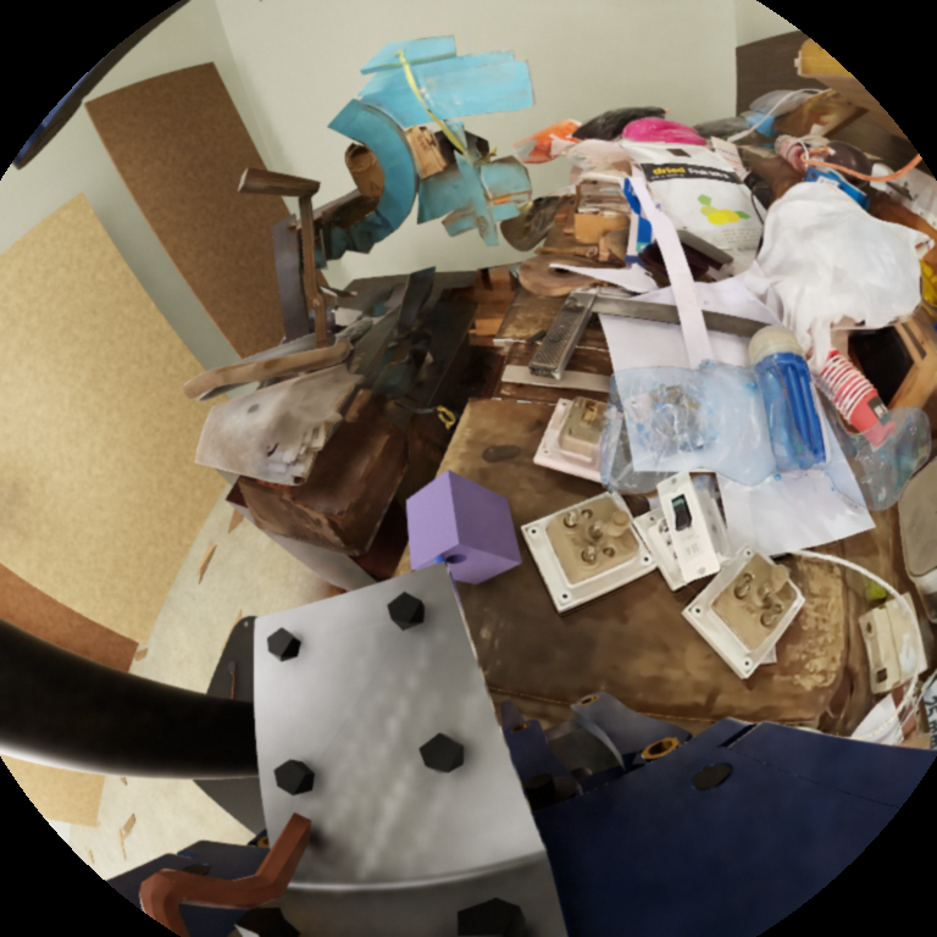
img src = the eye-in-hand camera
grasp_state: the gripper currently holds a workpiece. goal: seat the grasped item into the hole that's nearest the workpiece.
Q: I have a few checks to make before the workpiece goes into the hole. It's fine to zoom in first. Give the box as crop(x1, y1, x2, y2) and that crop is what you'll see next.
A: crop(380, 480, 510, 610)
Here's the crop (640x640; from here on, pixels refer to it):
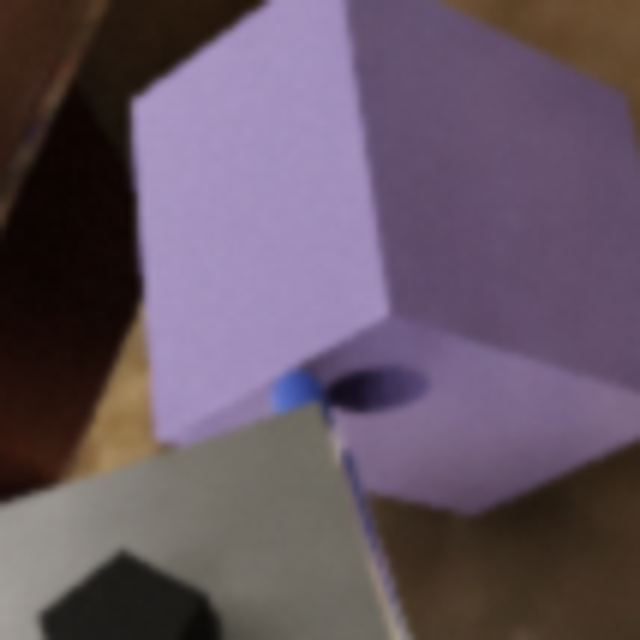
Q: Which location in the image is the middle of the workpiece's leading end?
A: (293, 382)
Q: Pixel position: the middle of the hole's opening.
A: (376, 390)
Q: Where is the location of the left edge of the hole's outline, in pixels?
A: (322, 397)
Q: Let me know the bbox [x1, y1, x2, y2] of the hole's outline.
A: [322, 366, 430, 412]
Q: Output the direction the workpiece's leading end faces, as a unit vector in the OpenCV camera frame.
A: [-0.27, -0.62, 0.74]
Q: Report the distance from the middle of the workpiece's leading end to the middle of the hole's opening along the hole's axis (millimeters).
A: 2
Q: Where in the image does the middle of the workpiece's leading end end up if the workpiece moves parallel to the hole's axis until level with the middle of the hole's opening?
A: (291, 367)
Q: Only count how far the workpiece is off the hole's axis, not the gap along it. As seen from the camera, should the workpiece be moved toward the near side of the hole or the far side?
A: far
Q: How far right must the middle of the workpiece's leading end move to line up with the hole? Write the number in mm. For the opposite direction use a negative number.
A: 9
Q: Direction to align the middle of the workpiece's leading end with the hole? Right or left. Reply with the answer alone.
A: right
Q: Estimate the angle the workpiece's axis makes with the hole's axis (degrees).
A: 14
